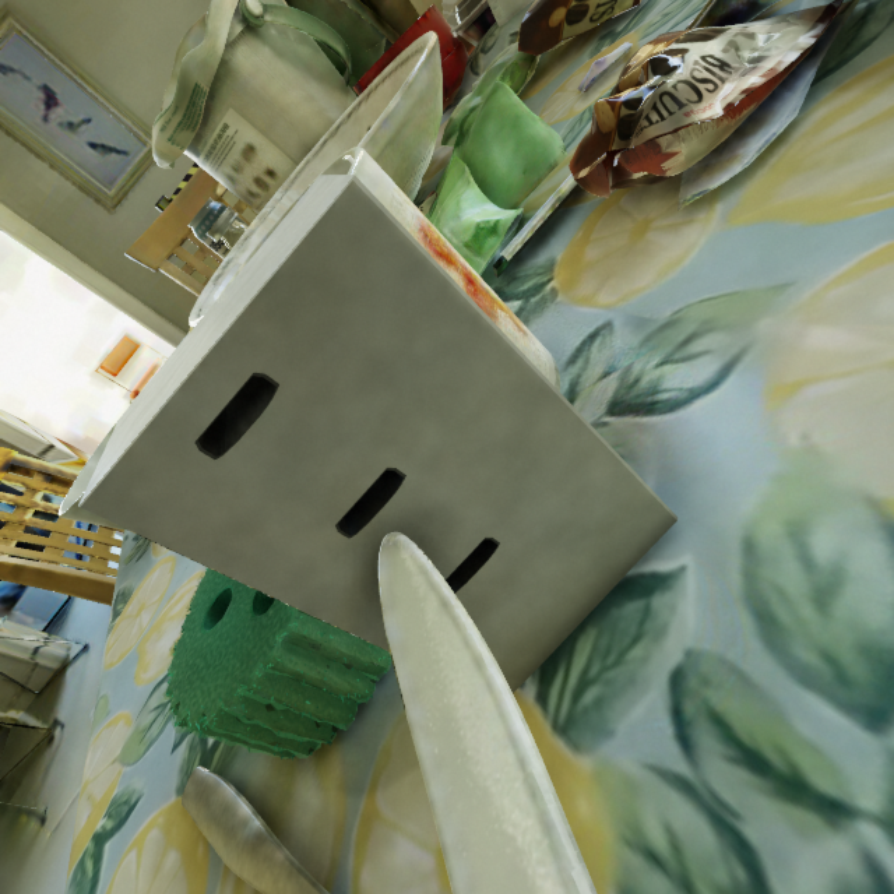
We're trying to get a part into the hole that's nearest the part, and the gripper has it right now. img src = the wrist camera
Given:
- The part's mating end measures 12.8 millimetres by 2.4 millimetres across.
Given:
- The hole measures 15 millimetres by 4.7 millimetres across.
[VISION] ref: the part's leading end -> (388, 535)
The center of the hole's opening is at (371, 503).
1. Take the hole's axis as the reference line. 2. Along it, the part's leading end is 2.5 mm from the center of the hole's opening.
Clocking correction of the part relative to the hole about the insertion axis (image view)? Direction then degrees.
CCW 6 deg
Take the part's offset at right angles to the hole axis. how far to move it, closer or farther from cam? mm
closer, 7 mm
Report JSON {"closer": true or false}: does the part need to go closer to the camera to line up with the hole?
{"closer": true}
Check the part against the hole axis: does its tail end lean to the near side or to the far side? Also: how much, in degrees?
1° to the far side
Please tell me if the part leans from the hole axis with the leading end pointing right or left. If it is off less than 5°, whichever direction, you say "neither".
neither
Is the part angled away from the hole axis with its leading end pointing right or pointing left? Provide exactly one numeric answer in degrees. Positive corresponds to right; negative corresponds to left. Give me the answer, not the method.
1
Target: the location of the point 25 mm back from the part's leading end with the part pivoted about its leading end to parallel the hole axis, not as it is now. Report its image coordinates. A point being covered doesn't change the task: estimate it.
(429, 629)
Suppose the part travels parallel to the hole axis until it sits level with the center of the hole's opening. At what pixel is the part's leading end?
(385, 528)
